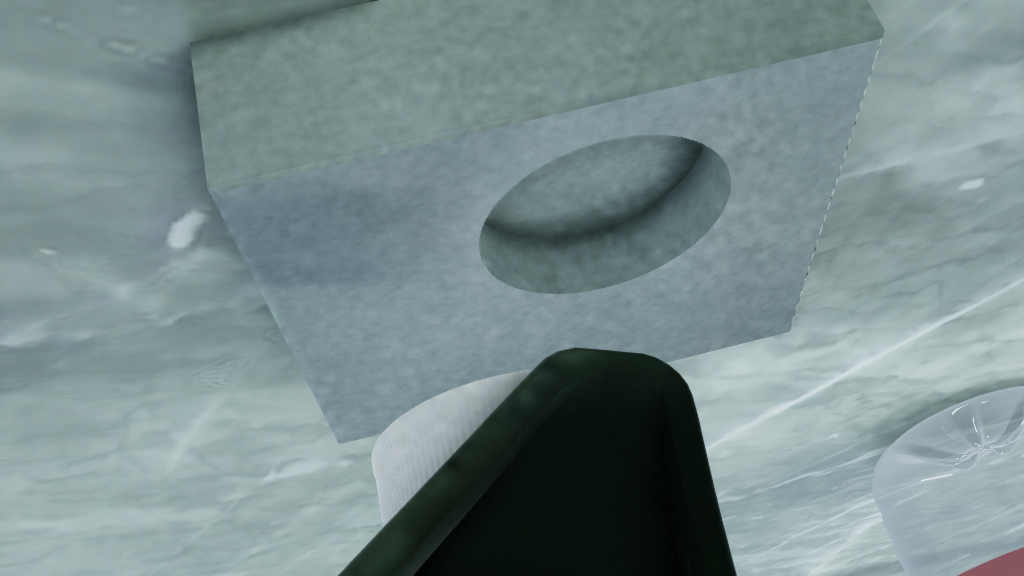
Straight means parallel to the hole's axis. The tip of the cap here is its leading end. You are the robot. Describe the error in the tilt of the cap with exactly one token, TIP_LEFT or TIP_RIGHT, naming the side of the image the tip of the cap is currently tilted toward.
TIP_RIGHT
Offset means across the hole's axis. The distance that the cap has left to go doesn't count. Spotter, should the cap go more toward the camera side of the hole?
No
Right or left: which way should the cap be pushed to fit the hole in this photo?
It should be pushed to the right.
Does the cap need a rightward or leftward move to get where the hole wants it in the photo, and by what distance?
Rightward, 17 mm
